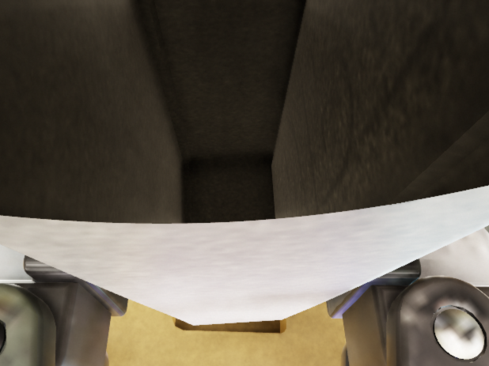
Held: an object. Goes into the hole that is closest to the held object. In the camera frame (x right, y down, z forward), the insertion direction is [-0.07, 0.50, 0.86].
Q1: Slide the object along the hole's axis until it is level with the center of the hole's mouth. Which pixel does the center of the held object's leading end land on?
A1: (231, 242)
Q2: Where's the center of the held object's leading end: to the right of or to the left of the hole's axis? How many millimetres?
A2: Left, 0.3 mm
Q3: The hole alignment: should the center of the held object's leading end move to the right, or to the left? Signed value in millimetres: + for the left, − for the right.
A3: -0.3
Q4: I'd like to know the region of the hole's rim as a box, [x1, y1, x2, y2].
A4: [169, 165, 289, 333]
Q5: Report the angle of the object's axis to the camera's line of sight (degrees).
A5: 14.4 degrees
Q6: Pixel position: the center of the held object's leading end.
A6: (232, 235)
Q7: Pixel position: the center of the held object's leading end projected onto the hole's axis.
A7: (233, 234)
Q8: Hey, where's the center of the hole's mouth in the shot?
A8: (232, 240)
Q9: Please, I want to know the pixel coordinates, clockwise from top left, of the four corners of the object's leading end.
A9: (183, 164), (272, 160), (287, 316), (185, 322)
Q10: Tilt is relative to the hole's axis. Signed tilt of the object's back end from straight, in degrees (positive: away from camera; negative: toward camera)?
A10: -9.5°
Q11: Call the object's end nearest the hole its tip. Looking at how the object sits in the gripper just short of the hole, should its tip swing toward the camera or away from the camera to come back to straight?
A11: Its tip should swing 9.5° toward the camera.
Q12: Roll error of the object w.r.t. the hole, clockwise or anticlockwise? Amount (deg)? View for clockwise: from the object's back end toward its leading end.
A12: Anticlockwise, 4.7 degrees
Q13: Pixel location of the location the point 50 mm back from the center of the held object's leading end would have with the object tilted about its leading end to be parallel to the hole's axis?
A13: (244, 133)
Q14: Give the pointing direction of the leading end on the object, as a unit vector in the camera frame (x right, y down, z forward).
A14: [-0.01, 0.36, 0.93]
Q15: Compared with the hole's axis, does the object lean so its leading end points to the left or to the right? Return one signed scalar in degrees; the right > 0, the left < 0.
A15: 2.4
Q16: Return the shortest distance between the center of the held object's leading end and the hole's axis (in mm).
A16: 0.5 mm
